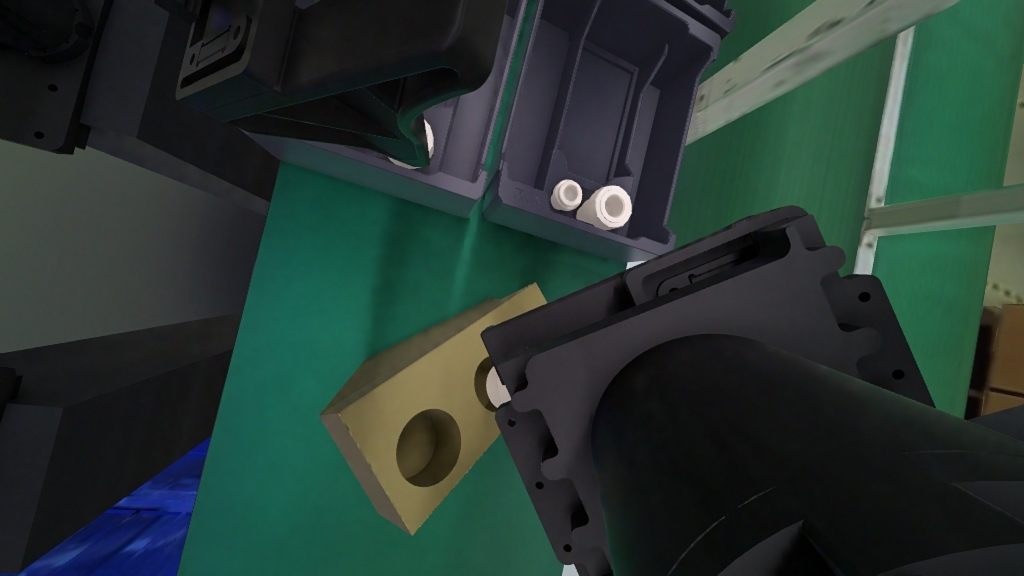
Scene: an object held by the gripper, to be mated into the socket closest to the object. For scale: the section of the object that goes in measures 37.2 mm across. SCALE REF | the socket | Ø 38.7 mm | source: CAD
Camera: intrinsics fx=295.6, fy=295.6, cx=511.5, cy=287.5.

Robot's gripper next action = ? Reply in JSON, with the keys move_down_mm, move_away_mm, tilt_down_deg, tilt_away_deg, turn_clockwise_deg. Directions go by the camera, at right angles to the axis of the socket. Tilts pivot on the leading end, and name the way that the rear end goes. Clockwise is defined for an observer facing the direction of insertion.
{"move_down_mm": -2.7, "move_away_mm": 2.1, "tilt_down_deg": 0, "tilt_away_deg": -1, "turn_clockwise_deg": 0}
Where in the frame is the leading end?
(503, 386)
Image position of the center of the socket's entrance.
(497, 382)
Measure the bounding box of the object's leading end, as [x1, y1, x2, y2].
[485, 363, 520, 409]
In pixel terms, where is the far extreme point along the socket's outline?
(518, 379)
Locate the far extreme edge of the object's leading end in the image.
(519, 383)
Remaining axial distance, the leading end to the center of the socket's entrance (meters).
0.0091 m
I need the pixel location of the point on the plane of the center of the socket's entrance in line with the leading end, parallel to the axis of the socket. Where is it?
(495, 387)
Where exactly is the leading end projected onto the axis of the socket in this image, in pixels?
(505, 381)
